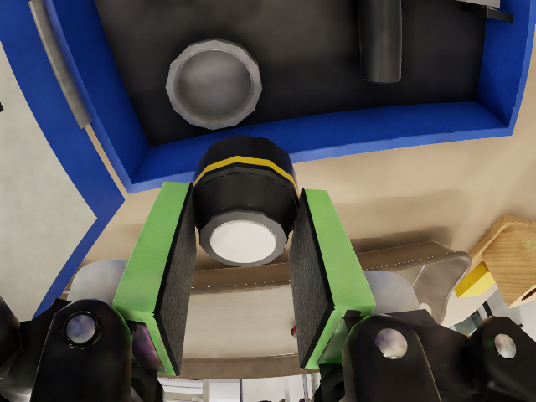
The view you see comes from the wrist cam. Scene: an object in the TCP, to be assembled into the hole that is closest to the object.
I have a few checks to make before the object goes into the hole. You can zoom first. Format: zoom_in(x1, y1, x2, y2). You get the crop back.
zoom_in(80, 0, 380, 300)
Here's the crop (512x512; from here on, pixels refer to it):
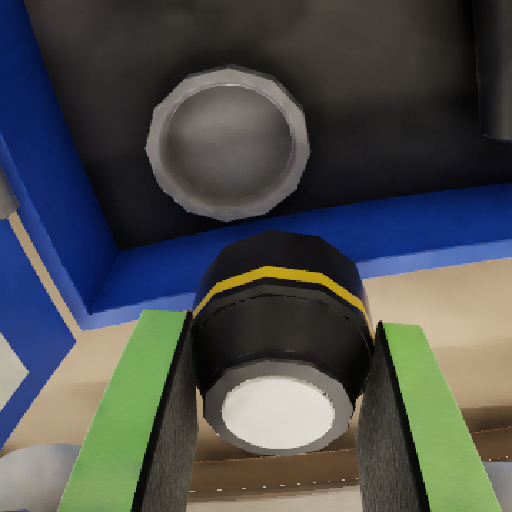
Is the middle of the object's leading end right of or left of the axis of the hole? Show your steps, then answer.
Leading end at (282, 301), hole at (226, 149)
Gap along the axis ≈ 42.8 mm
Pushed straight in, it lands at (283, 196)
Its miss has a component of 64.0 px right
Scale that way ≈ 4.19 px/mm
Offset = 64.0 / 4.19 = 15.3 mm
Final answer: Right
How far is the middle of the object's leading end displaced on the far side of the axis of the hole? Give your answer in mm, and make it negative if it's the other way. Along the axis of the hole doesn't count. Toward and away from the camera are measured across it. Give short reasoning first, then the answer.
Leading end at (282, 301), hole at (226, 149)
Gap along the axis ≈ 42.8 mm
Pushed straight in, it lands at (283, 196)
Its miss has a component of 39.0 px away from the camera
Scale that way ≈ 3.83 px/mm
Offset = 39.0 / 3.83 = 10.2 mm
Final answer: +10.2
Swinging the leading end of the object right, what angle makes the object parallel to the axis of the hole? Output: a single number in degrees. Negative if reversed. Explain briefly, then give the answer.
Leading end at (282, 301)
20 mm back along its center line: (278, 389)
If it were straight, that would be at (282, 389)
The difference has a component of 3.2 px left
At about 7.15 px/mm, that's 3.2 / 7.15 = 0.4 mm
Its back end leans asin(0.4 / 20) = 1° that way, so its leading end points right
Final answer: -1
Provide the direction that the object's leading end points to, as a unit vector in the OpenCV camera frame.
[-0.04, -0.67, 0.74]
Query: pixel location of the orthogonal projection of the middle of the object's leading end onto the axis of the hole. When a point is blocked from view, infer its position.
(196, 238)
